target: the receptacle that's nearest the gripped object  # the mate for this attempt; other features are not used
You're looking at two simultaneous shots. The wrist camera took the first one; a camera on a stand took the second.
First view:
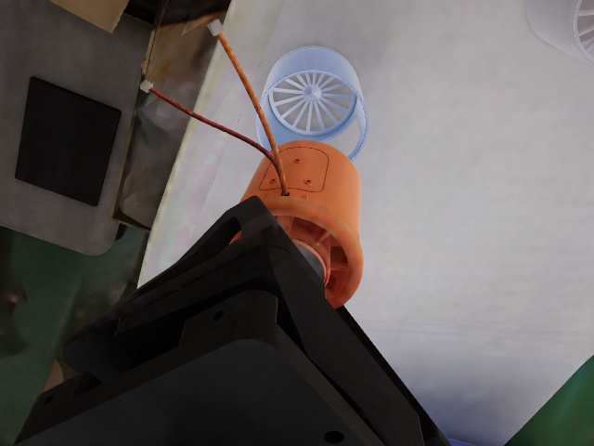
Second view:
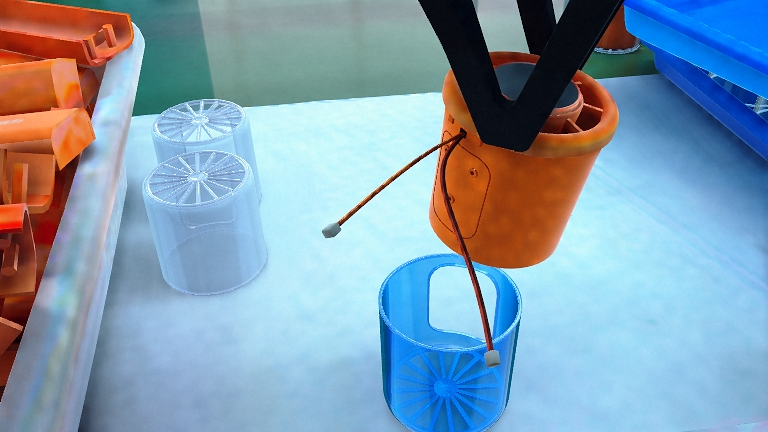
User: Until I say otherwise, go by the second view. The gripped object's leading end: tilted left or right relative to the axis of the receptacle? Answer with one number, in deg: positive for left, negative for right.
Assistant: 9

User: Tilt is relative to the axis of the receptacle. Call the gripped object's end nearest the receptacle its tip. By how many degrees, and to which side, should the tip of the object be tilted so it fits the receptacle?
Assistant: 9° to the right

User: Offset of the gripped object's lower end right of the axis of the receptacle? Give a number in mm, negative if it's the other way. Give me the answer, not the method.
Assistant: 14.7

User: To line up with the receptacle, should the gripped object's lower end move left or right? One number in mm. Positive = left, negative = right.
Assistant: 14.7

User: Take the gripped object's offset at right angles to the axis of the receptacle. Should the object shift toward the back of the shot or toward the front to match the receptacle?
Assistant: Toward the front

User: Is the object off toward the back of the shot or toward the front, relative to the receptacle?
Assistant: Toward the back

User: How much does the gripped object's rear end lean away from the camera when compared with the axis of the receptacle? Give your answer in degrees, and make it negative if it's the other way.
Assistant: -2

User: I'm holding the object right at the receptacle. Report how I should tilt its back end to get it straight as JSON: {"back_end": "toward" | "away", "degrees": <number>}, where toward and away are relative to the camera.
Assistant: {"back_end": "away", "degrees": 2}

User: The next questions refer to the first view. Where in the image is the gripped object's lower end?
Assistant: [307, 187]

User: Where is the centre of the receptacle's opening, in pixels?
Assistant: [311, 126]

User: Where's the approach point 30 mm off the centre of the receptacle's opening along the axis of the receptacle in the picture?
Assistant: [311, 151]

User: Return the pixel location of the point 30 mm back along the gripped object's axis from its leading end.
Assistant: [297, 225]

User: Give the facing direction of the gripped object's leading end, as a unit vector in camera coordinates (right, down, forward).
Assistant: [0.16, -0.59, 0.79]

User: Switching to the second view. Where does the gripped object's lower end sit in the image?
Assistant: [493, 223]

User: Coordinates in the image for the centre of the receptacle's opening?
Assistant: [449, 298]

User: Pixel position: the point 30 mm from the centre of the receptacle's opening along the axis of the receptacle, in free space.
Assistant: [452, 237]

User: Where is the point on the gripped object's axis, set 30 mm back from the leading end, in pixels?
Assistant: [512, 157]

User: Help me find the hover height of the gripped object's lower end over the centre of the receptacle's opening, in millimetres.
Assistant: 30.6 mm

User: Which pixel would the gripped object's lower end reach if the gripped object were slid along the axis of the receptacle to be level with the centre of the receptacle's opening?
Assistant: [488, 284]

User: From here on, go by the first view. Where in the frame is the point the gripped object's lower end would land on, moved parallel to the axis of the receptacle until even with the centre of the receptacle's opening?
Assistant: [308, 159]

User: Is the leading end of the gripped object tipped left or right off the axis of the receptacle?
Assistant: right
